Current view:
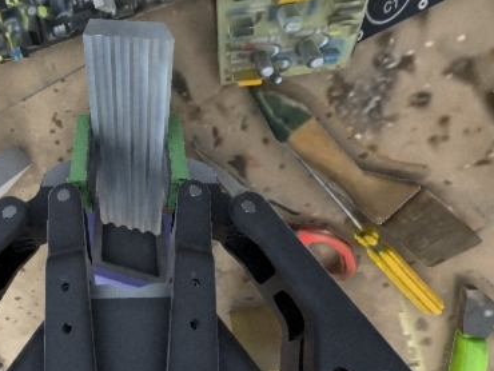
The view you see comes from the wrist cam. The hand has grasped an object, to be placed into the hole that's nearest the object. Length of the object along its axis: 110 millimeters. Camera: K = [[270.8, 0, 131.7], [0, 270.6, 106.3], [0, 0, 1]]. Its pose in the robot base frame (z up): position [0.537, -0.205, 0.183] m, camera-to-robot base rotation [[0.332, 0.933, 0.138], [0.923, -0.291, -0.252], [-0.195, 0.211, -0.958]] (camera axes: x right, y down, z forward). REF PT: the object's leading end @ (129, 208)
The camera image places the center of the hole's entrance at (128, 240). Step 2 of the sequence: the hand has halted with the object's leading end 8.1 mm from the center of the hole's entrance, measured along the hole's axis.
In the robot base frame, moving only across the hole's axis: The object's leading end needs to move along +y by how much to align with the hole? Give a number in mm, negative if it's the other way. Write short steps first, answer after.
Move right ≈ 0.3 mm, along [0.35, 0.92, -0.19]
Move to the far side ≈ -15.9 mm, along [-0.56, 0.04, -0.83]
y: 0.3 × 0.92 + -15.9 × 0.04 = -0.4 mm
So: -0.4

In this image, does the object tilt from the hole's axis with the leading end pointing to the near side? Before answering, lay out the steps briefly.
If it were straight, the object would be seen about 24° from end-on
It's seen about 39° from end-on
Its rear end leans 39 - 24 = 15° to the far side, so its leading end points to the near side
So: Yes

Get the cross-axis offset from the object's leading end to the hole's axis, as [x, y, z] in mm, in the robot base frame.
[9.0, -0.3, 13.2]

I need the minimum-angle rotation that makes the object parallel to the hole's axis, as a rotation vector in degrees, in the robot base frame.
[4, 14, -4]

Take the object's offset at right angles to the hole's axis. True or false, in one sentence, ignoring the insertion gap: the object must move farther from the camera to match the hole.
False, it must not move farther from the camera.

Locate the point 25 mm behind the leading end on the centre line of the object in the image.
(128, 179)

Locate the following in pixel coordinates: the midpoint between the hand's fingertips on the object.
(128, 125)

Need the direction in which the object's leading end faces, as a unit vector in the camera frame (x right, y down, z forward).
[0.01, 0.87, 0.50]

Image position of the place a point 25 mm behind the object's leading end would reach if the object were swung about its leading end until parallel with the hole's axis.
(129, 188)

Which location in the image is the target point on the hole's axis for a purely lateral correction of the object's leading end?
(128, 235)

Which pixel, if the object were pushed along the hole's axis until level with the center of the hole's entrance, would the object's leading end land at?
(128, 214)
